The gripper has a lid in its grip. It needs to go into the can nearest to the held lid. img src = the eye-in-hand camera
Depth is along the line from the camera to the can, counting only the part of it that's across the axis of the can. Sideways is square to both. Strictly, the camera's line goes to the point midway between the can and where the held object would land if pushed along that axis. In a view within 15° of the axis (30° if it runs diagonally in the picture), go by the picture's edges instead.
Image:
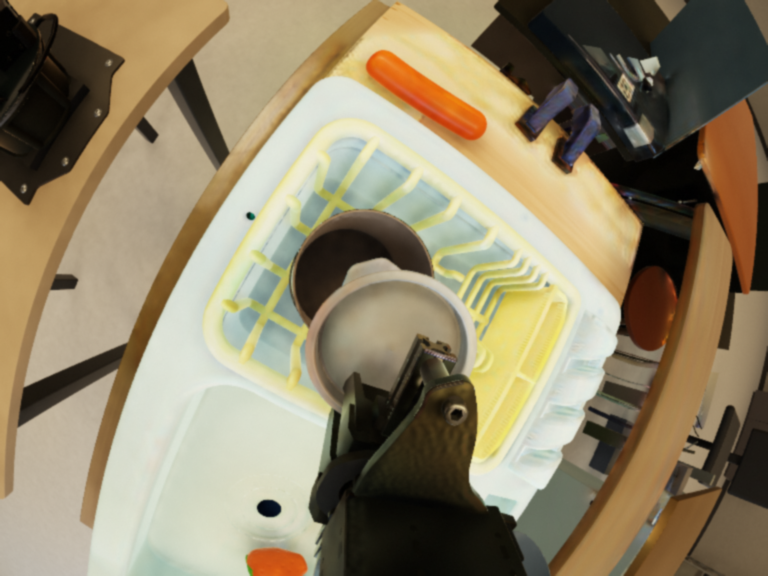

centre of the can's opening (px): (366, 282)
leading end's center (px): (390, 346)
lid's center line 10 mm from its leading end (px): (393, 357)
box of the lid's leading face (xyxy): [317, 274, 460, 406]
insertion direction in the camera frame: [-0.28, -0.02, 0.96]
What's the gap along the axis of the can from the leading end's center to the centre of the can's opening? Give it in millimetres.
Can't tell exactly when looking along the axis: about 12 to 28 mm. A look from the side would settle it.
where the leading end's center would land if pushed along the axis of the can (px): (381, 340)
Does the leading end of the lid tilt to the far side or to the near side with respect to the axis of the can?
far side
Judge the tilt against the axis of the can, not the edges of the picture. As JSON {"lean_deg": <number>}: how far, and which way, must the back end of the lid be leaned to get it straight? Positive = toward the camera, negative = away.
{"lean_deg": -6}
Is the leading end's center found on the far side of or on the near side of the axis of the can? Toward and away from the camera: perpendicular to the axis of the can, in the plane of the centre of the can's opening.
far side
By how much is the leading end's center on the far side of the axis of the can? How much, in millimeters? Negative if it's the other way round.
15.1
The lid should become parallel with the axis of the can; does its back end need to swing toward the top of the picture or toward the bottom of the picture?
up
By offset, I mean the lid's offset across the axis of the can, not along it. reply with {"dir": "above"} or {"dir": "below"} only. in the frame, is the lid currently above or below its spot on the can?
{"dir": "below"}
